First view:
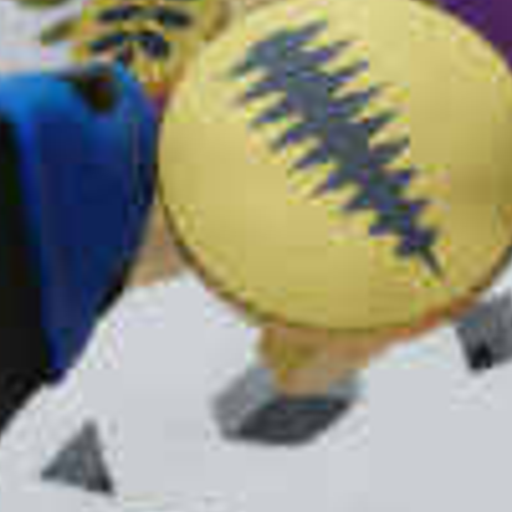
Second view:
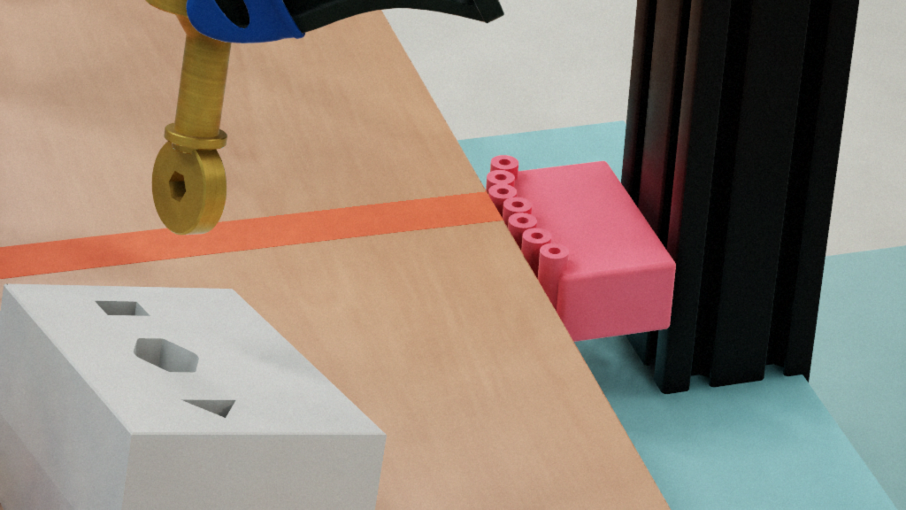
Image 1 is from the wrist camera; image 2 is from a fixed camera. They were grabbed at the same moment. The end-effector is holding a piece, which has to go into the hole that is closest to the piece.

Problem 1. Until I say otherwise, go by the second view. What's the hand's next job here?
Shift the piece 11 mm to the near side. Then push it straight in.

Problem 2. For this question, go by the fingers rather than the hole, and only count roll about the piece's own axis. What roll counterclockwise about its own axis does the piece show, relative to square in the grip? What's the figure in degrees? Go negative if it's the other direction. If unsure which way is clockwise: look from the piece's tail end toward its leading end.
33
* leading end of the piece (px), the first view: (346, 349)
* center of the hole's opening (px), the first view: (287, 398)
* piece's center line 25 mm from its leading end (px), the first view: (346, 299)
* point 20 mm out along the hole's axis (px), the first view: (283, 370)
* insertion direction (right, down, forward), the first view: [0.00, 0.30, 0.95]
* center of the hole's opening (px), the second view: (166, 355)
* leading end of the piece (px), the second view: (182, 232)
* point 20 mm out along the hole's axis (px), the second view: (175, 289)
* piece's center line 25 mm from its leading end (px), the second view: (193, 149)
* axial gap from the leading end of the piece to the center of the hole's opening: 34 mm
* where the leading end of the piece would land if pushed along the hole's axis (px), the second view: (167, 343)
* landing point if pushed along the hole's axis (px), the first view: (343, 400)

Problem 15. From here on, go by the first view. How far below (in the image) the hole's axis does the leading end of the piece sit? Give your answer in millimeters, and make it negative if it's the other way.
0
